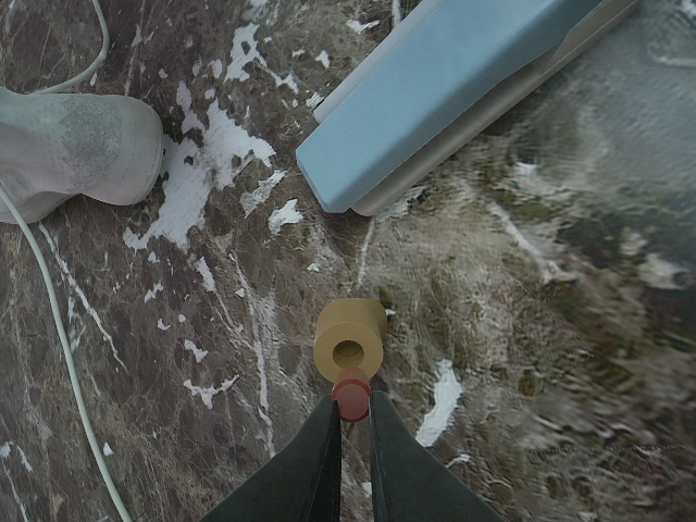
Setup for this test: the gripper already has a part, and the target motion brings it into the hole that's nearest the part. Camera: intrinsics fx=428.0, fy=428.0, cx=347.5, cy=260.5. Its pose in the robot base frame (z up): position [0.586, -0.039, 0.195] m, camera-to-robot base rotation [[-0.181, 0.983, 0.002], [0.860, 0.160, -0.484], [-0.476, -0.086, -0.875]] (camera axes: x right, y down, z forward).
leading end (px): [351, 382]
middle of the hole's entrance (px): [348, 354]
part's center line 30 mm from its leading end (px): [351, 400]
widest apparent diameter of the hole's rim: 32 px
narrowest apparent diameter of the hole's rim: 29 px
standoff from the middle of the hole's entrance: 21.6 mm
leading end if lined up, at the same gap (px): [349, 383]
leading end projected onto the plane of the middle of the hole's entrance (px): [350, 354]
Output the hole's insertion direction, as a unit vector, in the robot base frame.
[-0.24, -0.53, -0.82]
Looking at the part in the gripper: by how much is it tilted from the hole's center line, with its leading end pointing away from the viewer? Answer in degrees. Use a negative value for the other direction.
22
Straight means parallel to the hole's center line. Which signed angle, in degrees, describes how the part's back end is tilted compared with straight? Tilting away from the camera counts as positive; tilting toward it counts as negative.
-22°
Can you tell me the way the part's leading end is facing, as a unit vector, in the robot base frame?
[0.12, -0.45, -0.88]
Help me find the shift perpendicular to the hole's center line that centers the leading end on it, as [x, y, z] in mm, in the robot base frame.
[0.4, -0.6, 0.3]
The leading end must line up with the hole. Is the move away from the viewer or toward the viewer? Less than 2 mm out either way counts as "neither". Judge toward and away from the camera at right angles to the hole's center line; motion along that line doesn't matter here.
neither
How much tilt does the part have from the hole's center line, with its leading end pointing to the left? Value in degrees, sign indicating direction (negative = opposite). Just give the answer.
-1
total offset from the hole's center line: 0.8 mm
